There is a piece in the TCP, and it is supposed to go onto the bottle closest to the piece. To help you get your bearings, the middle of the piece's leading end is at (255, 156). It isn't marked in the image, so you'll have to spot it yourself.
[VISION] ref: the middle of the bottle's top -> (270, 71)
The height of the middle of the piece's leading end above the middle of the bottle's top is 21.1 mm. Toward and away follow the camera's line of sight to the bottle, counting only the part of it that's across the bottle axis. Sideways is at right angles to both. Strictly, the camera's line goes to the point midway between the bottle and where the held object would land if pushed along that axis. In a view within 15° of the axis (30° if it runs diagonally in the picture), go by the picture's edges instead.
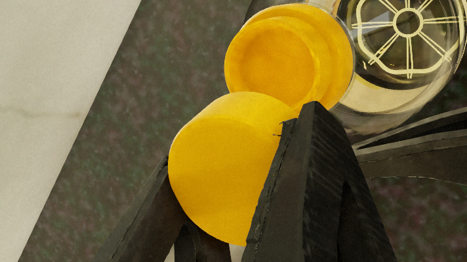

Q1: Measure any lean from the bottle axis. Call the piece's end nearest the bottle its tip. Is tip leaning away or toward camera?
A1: toward
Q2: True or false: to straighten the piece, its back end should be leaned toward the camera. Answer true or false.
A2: true
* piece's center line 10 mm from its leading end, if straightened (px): (236, 169)
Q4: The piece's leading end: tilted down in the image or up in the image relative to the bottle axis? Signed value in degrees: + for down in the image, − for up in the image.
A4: -10
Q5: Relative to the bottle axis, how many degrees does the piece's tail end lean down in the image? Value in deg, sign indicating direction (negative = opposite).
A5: 10
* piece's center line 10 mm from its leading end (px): (236, 178)
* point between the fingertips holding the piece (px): (248, 148)
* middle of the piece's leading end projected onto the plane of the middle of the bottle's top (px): (287, 134)
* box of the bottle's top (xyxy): [223, 19, 319, 121]
